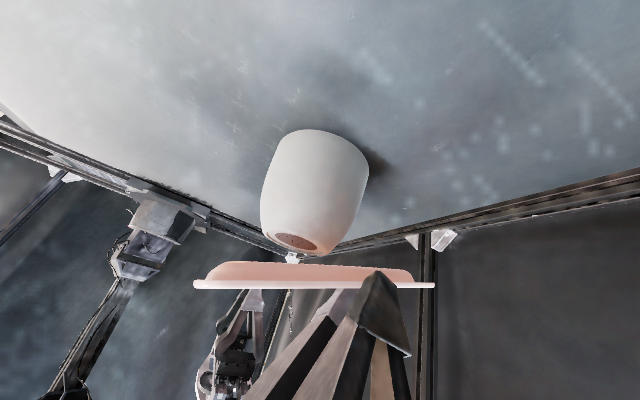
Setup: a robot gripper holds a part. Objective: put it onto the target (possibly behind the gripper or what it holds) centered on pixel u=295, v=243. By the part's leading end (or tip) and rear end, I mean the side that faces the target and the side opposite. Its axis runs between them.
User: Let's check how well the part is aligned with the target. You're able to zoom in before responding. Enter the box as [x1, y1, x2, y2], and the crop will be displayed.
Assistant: [190, 120, 470, 400]
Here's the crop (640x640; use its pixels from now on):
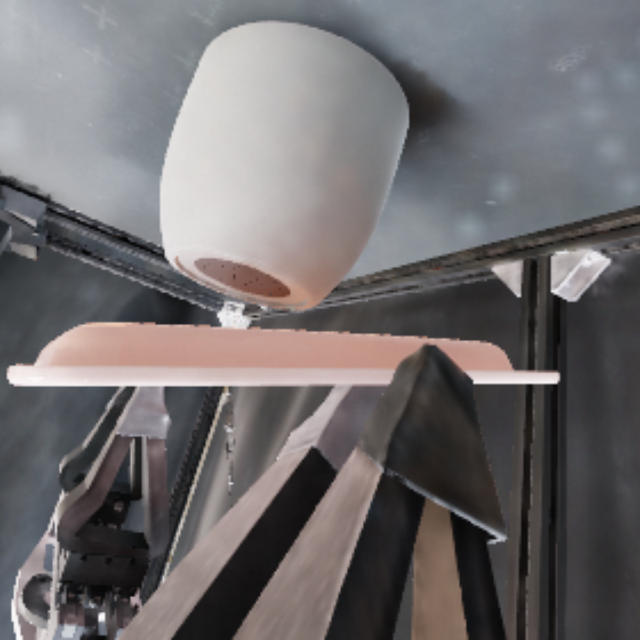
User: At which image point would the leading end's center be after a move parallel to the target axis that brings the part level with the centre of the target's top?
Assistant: (245, 276)
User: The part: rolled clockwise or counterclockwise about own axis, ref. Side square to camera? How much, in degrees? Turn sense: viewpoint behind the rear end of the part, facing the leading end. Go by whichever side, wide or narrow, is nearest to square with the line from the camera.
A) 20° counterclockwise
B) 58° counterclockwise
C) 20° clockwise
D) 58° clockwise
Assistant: C
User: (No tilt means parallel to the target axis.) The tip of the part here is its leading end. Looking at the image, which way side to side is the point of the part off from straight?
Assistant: Left
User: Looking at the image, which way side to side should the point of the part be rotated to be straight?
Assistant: Right
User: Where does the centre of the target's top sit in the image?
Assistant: (240, 282)
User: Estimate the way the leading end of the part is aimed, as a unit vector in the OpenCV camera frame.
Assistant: [0.01, -0.93, 0.37]
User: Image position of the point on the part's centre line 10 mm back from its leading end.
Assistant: (220, 371)
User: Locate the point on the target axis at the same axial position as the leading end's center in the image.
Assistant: (218, 348)
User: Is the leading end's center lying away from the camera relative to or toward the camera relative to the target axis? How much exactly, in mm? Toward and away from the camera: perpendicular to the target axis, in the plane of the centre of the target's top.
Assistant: Hard to tell from this view: somewhere between 20.0 mm toward and 1.0 mm toward. I'd look again from closer, or from another side.
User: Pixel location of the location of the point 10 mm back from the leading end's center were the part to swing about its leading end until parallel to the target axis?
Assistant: (213, 370)
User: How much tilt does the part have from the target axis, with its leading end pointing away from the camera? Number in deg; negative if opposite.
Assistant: -4
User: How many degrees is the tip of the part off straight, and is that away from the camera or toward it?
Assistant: 4°, toward the camera
